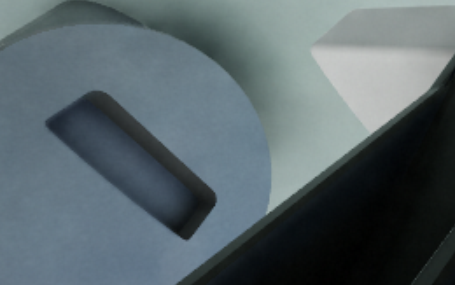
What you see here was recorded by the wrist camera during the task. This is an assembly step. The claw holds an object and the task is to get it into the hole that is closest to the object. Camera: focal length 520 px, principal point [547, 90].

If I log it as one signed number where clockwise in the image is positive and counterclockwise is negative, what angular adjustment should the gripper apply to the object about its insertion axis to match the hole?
5°

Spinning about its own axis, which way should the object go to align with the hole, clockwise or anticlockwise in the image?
It should go clockwise.

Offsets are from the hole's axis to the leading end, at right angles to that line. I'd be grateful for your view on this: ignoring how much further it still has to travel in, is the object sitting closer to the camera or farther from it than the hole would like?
farther

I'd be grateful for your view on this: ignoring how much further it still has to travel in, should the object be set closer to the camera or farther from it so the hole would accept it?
closer

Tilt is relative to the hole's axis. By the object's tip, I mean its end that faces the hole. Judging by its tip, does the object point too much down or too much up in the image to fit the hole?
up

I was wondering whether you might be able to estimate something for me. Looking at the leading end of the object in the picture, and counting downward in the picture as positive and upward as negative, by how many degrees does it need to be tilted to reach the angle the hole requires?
+15°

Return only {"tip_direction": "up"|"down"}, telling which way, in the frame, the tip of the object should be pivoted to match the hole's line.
{"tip_direction": "down"}

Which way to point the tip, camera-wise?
Toward the camera.
